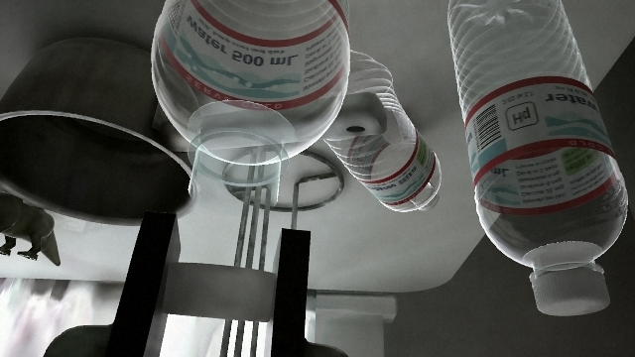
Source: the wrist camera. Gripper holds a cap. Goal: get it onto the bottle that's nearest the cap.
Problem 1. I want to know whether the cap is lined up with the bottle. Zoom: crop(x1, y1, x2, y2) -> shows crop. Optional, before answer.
crop(90, 70, 370, 350)
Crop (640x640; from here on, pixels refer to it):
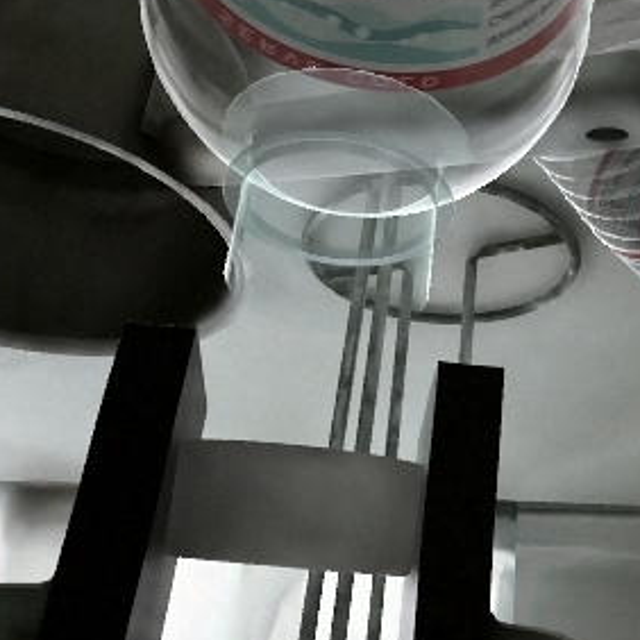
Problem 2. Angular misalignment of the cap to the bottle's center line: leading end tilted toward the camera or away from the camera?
toward
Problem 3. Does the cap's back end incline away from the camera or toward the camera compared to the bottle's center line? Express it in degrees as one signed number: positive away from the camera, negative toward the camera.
15
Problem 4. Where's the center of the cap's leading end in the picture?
(304, 458)
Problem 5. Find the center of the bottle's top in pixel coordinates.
(339, 209)
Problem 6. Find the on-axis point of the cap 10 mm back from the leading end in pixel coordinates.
(290, 554)
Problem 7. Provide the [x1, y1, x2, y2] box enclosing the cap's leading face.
[172, 439, 431, 474]
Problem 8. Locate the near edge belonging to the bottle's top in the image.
(349, 141)
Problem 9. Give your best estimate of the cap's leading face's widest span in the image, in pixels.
261
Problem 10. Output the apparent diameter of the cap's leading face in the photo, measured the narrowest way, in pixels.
23
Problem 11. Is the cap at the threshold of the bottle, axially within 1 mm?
no
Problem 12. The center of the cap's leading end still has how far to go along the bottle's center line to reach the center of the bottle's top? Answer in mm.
32.1 mm
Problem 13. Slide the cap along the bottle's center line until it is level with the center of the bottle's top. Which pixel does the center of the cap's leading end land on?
(340, 209)
